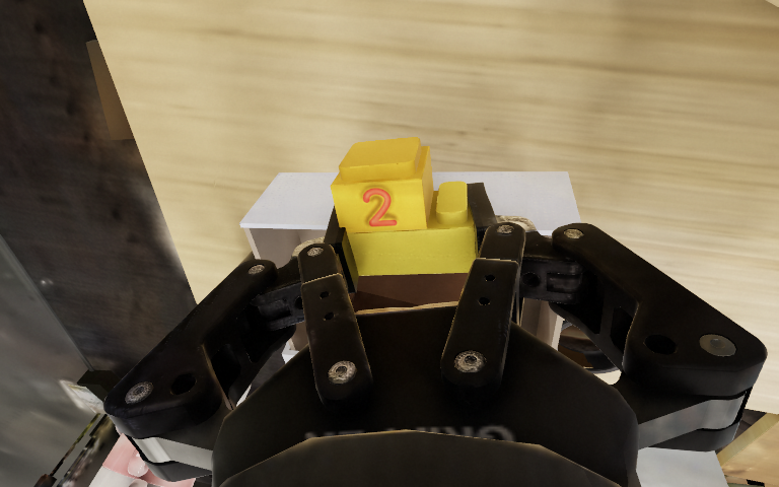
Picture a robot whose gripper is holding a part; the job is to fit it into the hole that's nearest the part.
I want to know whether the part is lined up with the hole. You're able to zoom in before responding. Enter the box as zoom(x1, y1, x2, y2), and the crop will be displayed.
zoom(180, 80, 520, 420)
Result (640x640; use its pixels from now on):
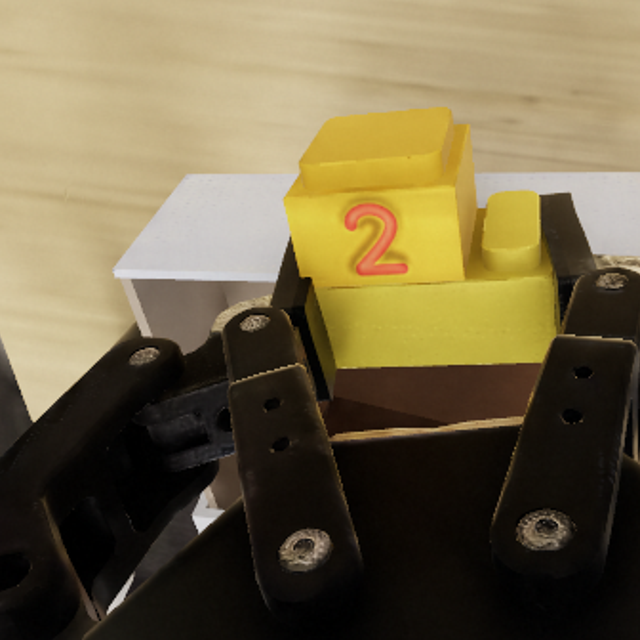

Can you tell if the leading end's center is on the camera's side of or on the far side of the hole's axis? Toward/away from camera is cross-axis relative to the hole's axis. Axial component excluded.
far side

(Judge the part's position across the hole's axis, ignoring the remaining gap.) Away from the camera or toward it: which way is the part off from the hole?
away

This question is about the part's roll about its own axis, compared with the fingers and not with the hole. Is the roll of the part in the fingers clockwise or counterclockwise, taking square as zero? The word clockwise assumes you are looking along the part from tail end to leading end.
clockwise

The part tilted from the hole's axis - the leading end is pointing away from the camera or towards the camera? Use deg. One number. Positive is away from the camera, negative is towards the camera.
-6

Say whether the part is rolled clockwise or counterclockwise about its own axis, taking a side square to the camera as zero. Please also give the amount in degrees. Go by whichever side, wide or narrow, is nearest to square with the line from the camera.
clockwise, 10 degrees

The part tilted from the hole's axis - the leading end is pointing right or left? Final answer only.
right

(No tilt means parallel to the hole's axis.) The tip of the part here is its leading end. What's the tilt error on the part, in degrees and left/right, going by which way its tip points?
18° right
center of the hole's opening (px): (411, 467)
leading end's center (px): (444, 322)
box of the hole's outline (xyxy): [294, 394, 514, 550]
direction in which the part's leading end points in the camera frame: [0.14, 0.85, 0.51]
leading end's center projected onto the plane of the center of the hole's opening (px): (411, 451)
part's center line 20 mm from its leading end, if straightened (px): (463, 248)
